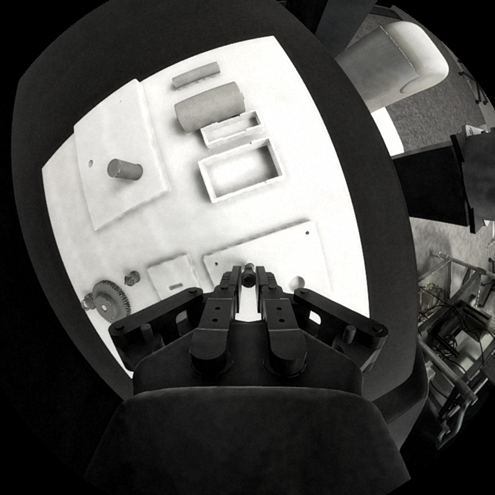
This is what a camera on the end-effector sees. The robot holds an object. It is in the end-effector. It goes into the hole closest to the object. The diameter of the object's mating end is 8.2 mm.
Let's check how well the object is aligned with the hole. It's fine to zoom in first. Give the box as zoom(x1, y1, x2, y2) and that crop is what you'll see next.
zoom(200, 210, 300, 310)
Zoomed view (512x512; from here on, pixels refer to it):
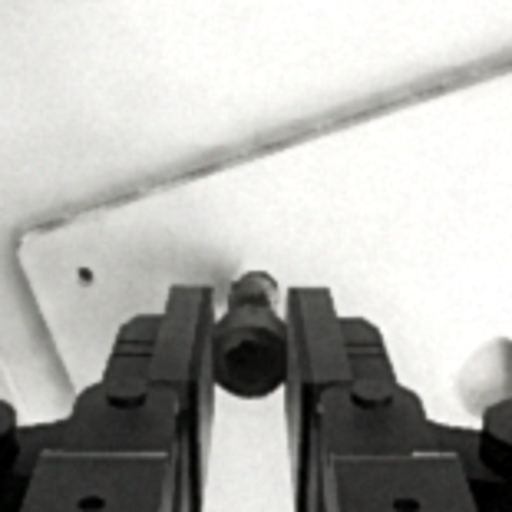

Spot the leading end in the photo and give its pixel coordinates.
(252,295)

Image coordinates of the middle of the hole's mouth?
(254,293)

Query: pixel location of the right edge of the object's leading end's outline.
(276,296)

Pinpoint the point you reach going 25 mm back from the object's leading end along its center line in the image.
(249,354)

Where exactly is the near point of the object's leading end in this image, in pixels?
(254,273)

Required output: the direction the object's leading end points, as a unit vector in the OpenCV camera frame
[0.03, -0.27, 0.96]

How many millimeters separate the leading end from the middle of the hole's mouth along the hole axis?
5.9 mm

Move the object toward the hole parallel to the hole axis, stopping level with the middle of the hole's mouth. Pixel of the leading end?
(253,285)

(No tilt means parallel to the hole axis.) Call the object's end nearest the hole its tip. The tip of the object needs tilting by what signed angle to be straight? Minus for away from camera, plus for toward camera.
-3°

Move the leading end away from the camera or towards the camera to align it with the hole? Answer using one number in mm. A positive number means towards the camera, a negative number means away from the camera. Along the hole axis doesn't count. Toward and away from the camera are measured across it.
-1.6
